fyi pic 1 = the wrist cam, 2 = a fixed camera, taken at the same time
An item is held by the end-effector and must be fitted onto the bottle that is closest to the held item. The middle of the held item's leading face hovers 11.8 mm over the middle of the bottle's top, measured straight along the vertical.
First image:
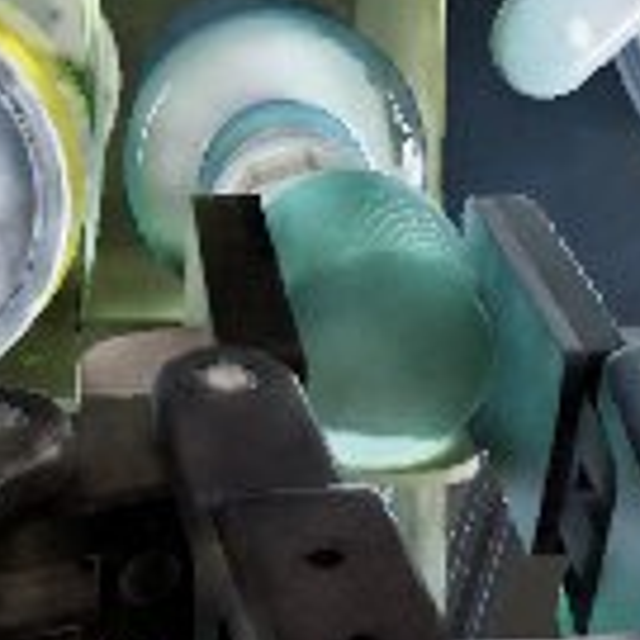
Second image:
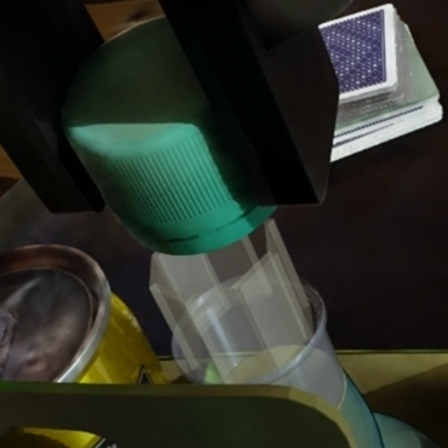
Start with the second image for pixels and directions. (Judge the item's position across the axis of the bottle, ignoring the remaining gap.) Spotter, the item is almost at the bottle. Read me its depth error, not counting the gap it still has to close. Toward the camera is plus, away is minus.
+1 mm

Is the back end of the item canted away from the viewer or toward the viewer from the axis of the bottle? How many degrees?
toward, 13 degrees

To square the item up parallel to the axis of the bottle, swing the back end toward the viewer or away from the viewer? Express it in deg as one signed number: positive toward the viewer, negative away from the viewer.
-13
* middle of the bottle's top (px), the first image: (308, 256)
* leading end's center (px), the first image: (346, 272)
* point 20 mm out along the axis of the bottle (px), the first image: (323, 298)
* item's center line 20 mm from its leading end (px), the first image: (377, 359)
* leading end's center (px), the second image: (204, 184)
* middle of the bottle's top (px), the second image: (211, 253)
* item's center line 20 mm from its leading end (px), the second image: (149, 82)
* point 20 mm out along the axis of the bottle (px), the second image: (159, 143)
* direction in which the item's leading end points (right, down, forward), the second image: [0.43, 0.64, 0.64]
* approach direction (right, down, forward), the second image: [0.42, 0.78, 0.46]
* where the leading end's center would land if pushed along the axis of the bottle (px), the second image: (233, 247)
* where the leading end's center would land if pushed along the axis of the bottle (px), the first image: (336, 248)
